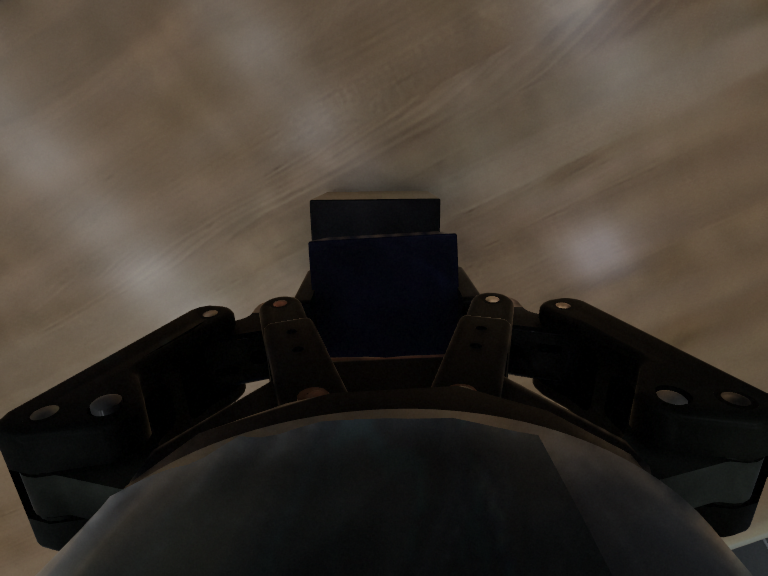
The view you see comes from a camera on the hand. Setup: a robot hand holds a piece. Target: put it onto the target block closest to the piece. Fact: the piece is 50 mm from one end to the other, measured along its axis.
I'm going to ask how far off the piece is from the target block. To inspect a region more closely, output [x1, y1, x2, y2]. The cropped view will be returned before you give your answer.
[240, 110, 530, 400]
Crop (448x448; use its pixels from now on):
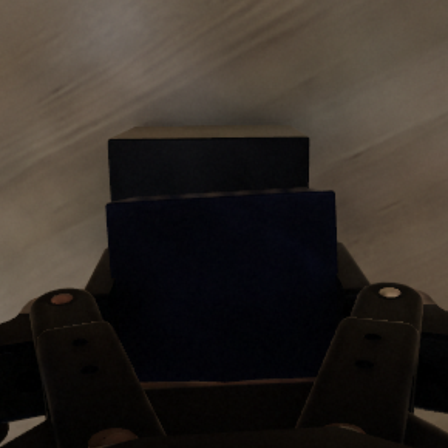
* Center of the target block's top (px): [209, 236]
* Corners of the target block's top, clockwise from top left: [105, 138], [310, 135], [306, 327], [117, 329]
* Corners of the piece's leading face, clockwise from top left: [134, 196], [306, 187], [312, 352], [147, 361]
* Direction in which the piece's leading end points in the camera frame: [0.00, -0.15, 0.99]

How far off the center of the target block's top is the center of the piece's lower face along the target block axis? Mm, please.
Unclear from nearly end-on: roughly 18 to 41 mm. A look from the side would help.
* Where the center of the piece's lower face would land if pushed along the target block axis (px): [225, 251]
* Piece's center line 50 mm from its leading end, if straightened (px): [223, 339]

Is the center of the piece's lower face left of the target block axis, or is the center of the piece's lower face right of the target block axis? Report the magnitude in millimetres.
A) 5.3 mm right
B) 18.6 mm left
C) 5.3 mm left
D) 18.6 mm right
A

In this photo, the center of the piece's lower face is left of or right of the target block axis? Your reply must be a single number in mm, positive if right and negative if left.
5.3

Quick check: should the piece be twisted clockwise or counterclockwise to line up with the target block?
clockwise

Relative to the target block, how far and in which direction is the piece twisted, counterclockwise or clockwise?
It's twisted 3° counterclockwise.

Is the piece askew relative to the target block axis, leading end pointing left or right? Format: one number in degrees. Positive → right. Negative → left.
0

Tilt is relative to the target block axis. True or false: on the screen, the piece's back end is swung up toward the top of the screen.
True

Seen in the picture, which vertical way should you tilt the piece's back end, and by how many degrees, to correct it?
Down, 8°

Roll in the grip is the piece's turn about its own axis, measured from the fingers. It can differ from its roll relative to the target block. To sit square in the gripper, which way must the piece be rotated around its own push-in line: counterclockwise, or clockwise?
It must be rotated clockwise, by 2 degrees.

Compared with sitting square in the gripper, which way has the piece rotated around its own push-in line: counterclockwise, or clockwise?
It has rotated counterclockwise, by 2 degrees.

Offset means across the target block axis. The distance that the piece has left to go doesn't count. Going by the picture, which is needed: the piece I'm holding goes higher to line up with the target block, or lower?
higher

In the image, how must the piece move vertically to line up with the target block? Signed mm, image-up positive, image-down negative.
+5.0 mm
